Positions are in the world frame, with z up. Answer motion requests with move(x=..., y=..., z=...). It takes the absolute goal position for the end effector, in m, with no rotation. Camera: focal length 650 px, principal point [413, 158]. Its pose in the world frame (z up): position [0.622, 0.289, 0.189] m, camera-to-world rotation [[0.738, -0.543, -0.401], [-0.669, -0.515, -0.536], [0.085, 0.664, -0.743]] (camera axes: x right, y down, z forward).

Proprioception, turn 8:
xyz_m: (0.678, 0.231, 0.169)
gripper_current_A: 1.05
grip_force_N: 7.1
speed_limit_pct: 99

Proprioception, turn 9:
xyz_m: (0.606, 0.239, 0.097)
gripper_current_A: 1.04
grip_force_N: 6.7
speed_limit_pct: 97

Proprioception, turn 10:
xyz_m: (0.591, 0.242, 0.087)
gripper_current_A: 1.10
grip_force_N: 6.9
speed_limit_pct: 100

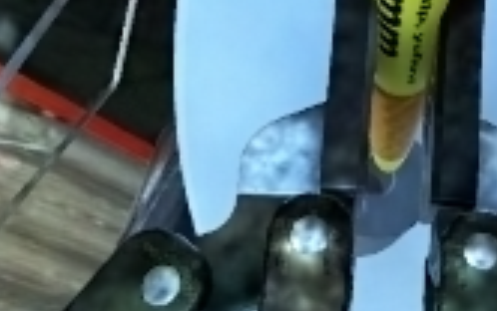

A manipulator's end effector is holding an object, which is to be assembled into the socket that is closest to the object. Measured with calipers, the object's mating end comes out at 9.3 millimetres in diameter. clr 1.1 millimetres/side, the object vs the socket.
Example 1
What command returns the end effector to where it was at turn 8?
move(x=0.678, y=0.231, z=0.169)
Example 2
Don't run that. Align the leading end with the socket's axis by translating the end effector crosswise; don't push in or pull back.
move(x=0.592, y=0.243, z=0.085)
